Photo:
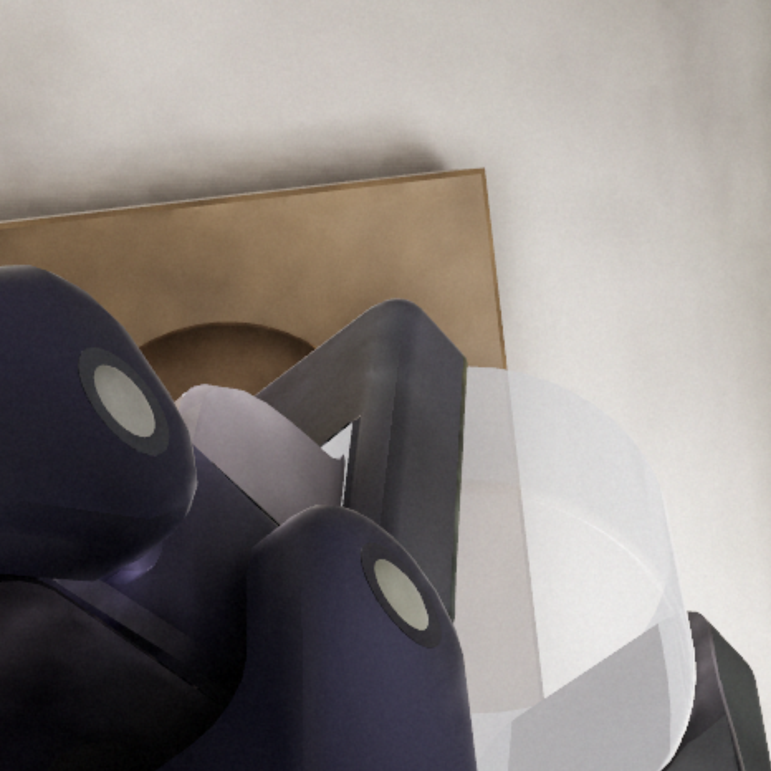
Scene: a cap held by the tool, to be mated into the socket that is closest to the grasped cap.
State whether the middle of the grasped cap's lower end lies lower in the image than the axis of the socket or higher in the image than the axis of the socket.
Higher
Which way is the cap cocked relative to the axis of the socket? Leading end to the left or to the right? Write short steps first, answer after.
Leading end at (471, 545)
10 mm back along its center line: (471, 618)
If it were straight, that would be at (502, 571)
The difference has a component of 28.7 px to the left
At about 13.96 px/mm, that's 28.7 / 13.96 = 2.1 mm
Its back end leans asin(2.1 / 10) = 12° that way, so its leading end points to the right
Answer: Right
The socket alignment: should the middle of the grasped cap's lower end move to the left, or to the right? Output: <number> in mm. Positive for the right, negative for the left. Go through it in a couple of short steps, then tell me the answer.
Leading end at (471, 545), socket at (226, 492)
Gap along the axis ≈ 32.4 mm
Pushed straight in, it lands at (394, 482)
Its miss has a component of 168.2 px to the right
Scale that way ≈ 10.86 px/mm
Offset = 168.2 / 10.86 = 15.5 mm
Answer: -15.5
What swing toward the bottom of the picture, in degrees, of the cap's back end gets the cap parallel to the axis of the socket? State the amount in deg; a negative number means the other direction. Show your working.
Leading end at (471, 545)
10 mm back along its center line: (471, 618)
If it were straight, that would be at (502, 571)
The difference has a component of 48.3 px toward the bottom of the picture
At about 14.25 px/mm, that's 48.3 / 14.25 = 3.4 mm
Its back end leans asin(3.4 / 10) = 20° that way, so its leading end points toward the top of the picture
Answer: -20
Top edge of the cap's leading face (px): (471, 366)
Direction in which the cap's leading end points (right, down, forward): [0.09, -0.34, 0.94]
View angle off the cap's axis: 30 degrees
